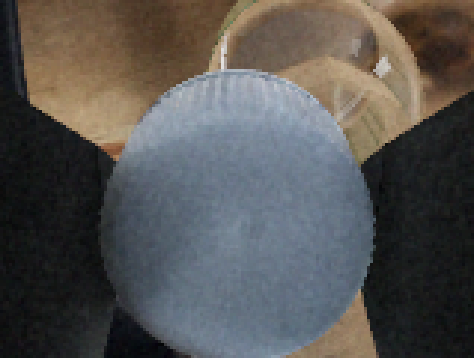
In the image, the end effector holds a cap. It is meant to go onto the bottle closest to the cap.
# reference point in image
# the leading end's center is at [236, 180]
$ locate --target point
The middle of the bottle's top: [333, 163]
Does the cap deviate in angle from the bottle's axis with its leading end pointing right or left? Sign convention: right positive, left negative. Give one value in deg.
-1

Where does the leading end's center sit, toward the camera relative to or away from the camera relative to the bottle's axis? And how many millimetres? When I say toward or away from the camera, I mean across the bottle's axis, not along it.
toward, 3.1 mm

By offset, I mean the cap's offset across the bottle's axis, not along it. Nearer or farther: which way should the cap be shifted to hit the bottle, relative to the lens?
Farther
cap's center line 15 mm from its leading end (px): [236, 217]
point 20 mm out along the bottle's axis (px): [350, 210]
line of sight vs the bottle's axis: 18°
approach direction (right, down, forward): [0.01, -0.25, 0.97]
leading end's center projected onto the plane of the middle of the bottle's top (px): [237, 159]
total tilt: 1°
